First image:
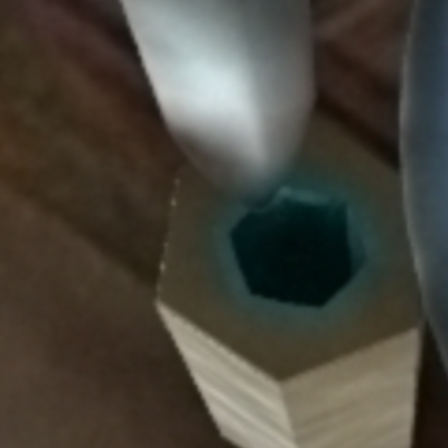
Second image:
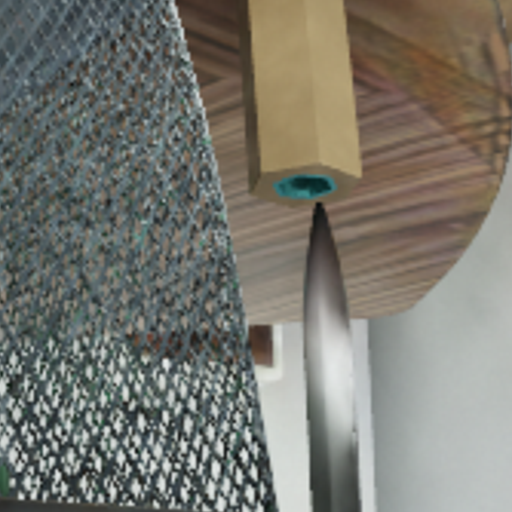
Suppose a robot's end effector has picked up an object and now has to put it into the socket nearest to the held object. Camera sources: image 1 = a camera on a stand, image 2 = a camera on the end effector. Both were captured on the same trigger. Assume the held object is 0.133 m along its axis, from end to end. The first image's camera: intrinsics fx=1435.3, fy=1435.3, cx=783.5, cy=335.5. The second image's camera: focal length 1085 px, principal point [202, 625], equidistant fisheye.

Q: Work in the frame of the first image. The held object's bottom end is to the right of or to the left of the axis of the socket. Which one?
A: Left
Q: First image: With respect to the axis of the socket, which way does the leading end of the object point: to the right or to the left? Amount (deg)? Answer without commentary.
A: 0 degrees
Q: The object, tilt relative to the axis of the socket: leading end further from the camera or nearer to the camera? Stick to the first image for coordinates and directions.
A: Further
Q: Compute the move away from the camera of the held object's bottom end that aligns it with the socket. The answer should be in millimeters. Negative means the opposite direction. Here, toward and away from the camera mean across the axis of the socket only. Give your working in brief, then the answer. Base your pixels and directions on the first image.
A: The first image: leading end at [257, 200], socket at [299, 246]
The second image: leading end at [319, 203], socket at [305, 186]
Let g be the gap along the axis, d the offset away from the first image's camera, and s the offset to the right in the first image
s ≈ -2.1 mm
In the first image it looks 3.6 mm out along the axis: 0.34 g + 0.94 d + 0.03 s = 3.6
In the second image it looks 3.3 mm out along the axis: 0.92 g + 0.4 d + 0.02 s = 3.3
Solving: g = 2.3 mm, d = 3.1 mm
=> -3.1
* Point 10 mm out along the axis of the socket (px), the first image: [290, 195]
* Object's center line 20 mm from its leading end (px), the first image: [236, 102]
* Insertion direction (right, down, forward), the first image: [-0.25, 0.28, 0.93]
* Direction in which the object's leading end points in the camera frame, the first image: [-0.29, 0.19, 0.94]
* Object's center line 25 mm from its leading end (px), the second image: [327, 333]
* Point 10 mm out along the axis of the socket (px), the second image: [309, 239]
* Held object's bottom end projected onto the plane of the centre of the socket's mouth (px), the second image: [318, 192]
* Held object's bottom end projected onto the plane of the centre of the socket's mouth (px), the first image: [260, 211]
